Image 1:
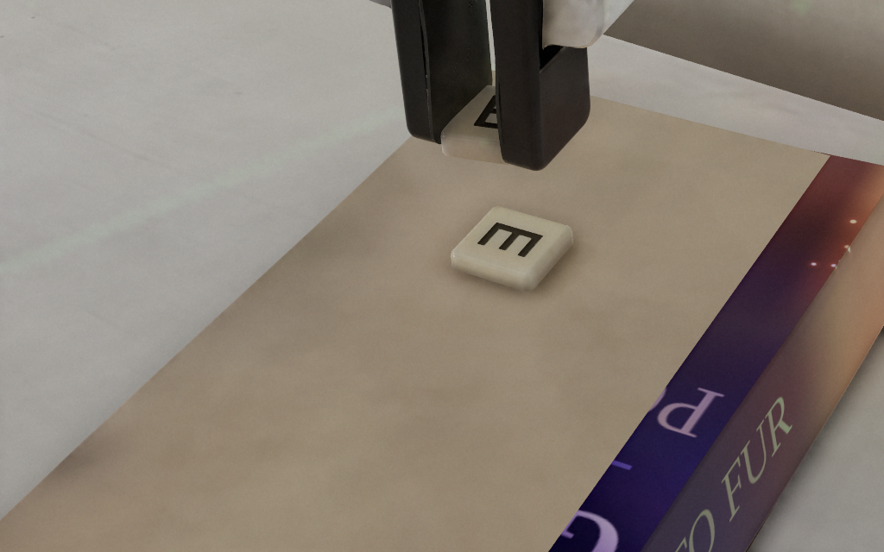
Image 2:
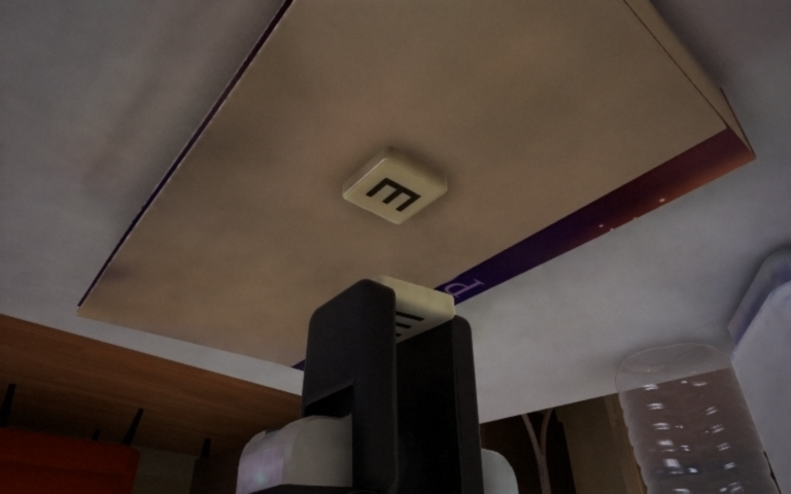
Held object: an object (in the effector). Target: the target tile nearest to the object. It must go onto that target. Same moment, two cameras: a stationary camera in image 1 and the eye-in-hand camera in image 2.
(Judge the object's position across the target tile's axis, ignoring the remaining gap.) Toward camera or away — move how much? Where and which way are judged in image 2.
3.4 mm toward the camera.

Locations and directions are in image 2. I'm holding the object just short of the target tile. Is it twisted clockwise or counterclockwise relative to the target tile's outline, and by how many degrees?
Counterclockwise, 10 degrees.

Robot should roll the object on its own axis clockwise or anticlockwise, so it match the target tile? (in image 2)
clockwise

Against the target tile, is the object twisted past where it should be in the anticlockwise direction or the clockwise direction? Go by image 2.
anticlockwise
